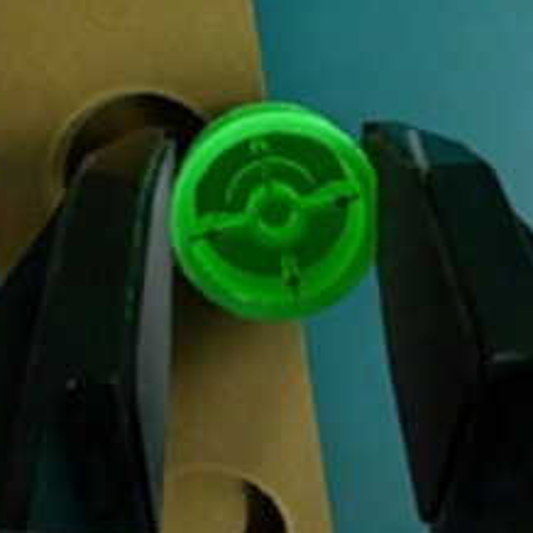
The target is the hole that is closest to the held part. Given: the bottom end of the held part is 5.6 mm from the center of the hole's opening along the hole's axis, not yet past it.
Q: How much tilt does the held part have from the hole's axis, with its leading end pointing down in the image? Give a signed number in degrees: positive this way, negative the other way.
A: -4.7
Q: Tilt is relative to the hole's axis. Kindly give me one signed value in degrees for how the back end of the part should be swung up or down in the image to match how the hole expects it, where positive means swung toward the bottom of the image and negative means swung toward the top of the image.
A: -4.7°
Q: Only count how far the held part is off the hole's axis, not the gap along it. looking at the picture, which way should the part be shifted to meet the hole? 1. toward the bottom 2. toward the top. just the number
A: 2
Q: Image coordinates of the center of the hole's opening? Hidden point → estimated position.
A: (138, 183)
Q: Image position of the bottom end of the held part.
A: (270, 195)
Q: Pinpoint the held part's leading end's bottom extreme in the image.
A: (270, 285)
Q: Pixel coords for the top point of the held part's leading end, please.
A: (271, 101)
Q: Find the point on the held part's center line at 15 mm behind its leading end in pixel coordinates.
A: (277, 218)
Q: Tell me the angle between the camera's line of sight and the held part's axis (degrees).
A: 11.2°
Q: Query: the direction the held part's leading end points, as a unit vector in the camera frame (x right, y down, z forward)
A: [-0.02, -0.06, 1.00]
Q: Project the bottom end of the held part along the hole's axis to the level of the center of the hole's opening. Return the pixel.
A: (269, 191)
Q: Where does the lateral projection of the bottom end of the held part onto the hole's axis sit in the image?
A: (133, 187)
